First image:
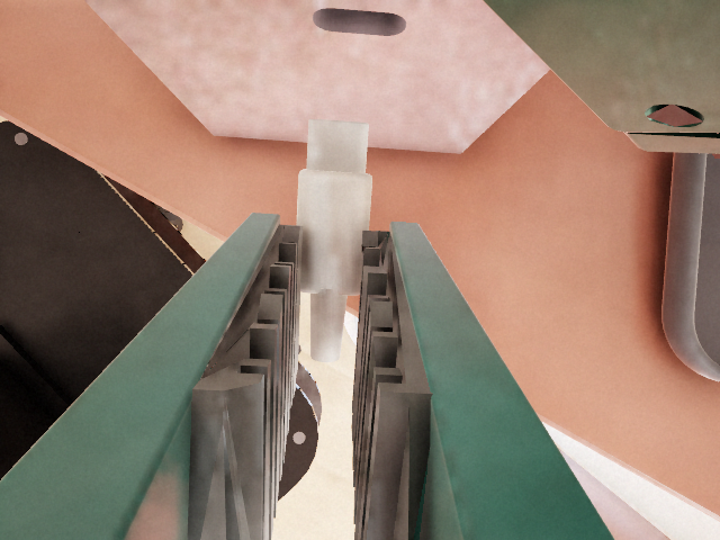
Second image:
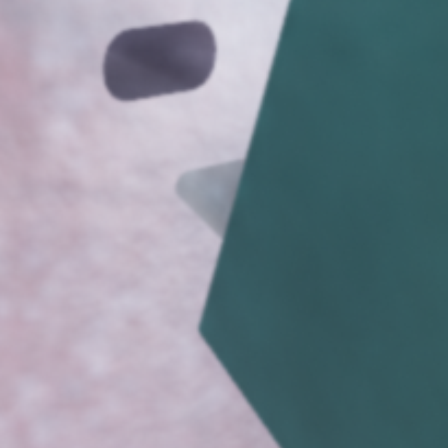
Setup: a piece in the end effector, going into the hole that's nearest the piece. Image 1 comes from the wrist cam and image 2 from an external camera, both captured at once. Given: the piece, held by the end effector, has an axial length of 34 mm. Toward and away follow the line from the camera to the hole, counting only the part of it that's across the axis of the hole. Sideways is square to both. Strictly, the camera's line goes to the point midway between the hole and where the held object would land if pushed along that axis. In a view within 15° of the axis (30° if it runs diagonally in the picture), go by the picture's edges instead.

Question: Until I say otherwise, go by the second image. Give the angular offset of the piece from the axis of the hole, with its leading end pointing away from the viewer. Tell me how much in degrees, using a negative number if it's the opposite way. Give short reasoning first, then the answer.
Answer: Leading end at (217, 175)
10 mm back along its center line: (306, 255)
If it were straight, that would be at (310, 227)
The difference has a component of 11.3 px away from the viewer
At about 10.31 px/mm, that's 11.3 / 10.31 = 1.1 mm
Its back end leans asin(1.1 / 10) = 6° that way, so its leading end points toward the viewer
So: -6
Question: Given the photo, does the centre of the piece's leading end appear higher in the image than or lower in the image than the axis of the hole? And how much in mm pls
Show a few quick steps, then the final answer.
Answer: Leading end at (217, 175), hole at (161, 60)
Gap along the axis ≈ 10.8 mm
Pushed straight in, it lands at (142, 131)
Its miss has a component of 72.4 px toward the bottom of the picture
Scale that way ≈ 11.39 px/mm
Offset = 72.4 / 11.39 = 6.4 mm
So: 6.4 mm lower
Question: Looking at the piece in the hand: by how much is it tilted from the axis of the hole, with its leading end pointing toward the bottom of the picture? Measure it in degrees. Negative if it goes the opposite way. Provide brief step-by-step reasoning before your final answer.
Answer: Leading end at (217, 175)
10 mm back along its center line: (306, 255)
If it were straight, that would be at (310, 227)
The difference has a component of 26.7 px toward the bottom of the picture
At about 14.9 px/mm, that's 26.7 / 14.9 = 1.8 mm
Its back end leans asin(1.8 / 10) = 10° that way, so its leading end points toward the top of the picture
So: -10
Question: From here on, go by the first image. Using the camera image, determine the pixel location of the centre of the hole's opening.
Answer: (359, 22)
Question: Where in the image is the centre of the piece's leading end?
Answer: (338, 120)
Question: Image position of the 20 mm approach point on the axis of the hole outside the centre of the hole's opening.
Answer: (349, 182)
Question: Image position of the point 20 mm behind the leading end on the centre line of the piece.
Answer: (330, 264)
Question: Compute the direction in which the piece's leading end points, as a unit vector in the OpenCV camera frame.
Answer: [0.07, -0.98, -0.21]
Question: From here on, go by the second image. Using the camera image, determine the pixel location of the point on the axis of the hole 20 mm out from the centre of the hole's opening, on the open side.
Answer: (328, 131)
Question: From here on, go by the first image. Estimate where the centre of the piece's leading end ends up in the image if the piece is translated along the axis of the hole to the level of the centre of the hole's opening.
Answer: (344, 42)
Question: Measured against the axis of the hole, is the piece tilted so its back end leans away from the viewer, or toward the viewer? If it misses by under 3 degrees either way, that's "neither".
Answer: Away
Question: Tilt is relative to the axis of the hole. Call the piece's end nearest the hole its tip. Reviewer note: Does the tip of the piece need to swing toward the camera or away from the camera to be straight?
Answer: The tip needs to swing 12° away from the camera.
